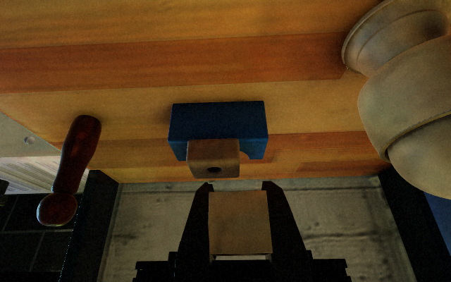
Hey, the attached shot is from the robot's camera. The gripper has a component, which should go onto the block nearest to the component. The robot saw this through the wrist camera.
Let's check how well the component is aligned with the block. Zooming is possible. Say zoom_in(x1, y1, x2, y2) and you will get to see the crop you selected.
zoom_in(130, 102, 310, 282)
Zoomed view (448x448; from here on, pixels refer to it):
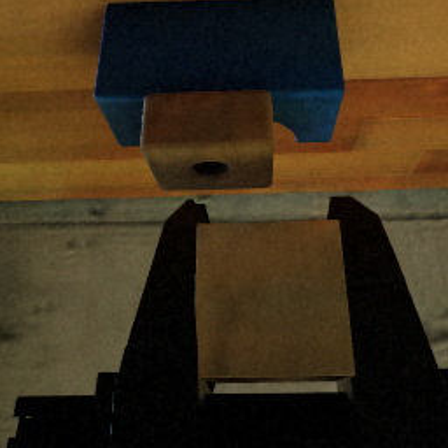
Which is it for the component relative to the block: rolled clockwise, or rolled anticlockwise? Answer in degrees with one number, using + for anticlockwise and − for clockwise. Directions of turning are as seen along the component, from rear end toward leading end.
+1
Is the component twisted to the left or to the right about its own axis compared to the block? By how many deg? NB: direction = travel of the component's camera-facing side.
Left, 1°
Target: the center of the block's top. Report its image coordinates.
[211, 170]
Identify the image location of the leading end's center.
[268, 239]
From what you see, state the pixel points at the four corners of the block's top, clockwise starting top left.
[137, 148], [274, 143], [272, 189], [159, 193]
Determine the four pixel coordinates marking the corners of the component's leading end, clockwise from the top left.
[196, 223], [339, 219], [328, 252], [211, 255]
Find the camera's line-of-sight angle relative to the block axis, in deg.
68°
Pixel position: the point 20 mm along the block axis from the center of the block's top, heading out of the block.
[210, 254]
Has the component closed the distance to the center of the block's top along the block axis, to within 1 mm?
No
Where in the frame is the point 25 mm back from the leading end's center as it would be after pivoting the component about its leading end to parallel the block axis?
[274, 360]
